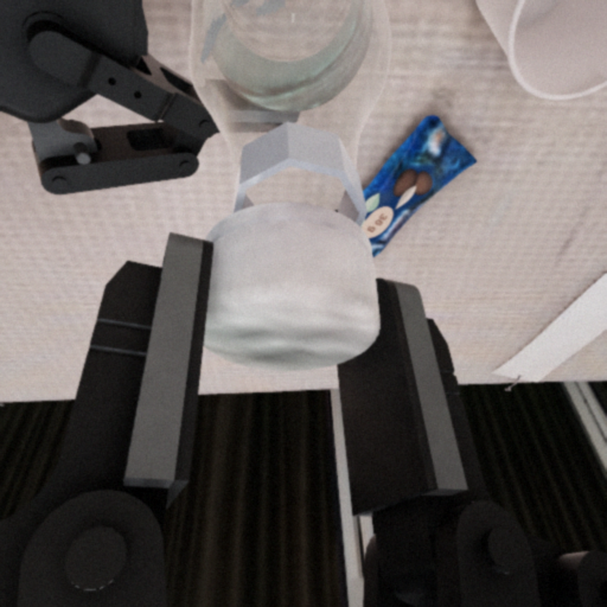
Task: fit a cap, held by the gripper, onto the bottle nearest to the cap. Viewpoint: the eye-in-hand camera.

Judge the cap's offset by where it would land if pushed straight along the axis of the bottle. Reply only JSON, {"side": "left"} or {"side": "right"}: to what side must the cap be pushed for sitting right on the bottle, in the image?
{"side": "right"}

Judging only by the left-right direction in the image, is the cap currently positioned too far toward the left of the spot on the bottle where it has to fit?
Yes

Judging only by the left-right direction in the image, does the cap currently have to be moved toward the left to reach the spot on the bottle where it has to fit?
No

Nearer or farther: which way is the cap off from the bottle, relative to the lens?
Farther

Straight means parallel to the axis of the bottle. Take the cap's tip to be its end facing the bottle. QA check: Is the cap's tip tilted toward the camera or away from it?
The tip is tilted 13° toward the camera.

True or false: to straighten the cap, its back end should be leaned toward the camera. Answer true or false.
true

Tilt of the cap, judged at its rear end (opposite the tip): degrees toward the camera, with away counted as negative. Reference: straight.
-13°

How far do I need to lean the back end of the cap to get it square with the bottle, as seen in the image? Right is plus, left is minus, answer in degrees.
2°
